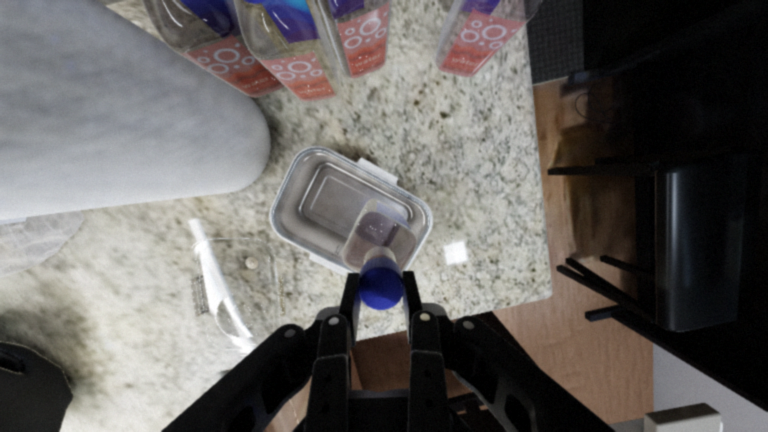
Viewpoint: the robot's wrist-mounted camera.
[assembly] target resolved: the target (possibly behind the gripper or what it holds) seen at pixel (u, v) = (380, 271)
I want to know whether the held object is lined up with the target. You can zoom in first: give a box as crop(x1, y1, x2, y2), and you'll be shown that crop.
crop(340, 220, 440, 320)
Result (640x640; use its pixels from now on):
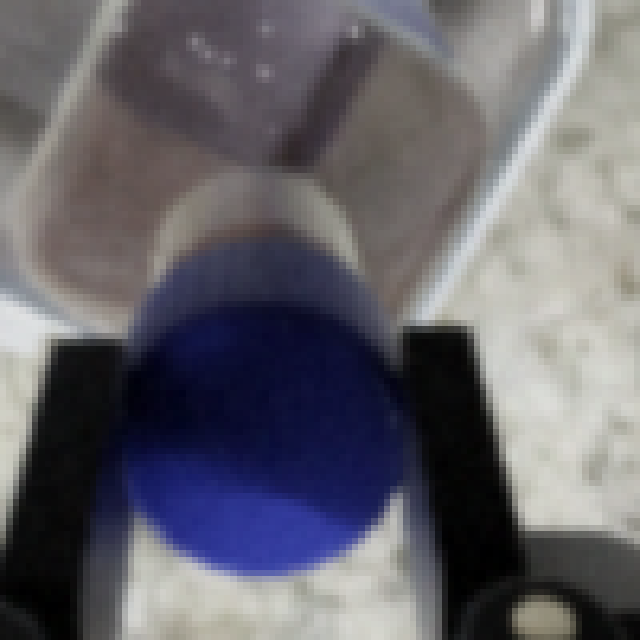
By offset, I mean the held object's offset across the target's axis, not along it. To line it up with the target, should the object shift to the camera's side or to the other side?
the camera's side
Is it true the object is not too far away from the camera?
No
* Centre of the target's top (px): (258, 328)
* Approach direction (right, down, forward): [-0.03, -0.18, 0.98]
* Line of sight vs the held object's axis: 26°
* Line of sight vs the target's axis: 24°
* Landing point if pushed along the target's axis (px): (260, 345)
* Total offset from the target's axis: 2.1 mm
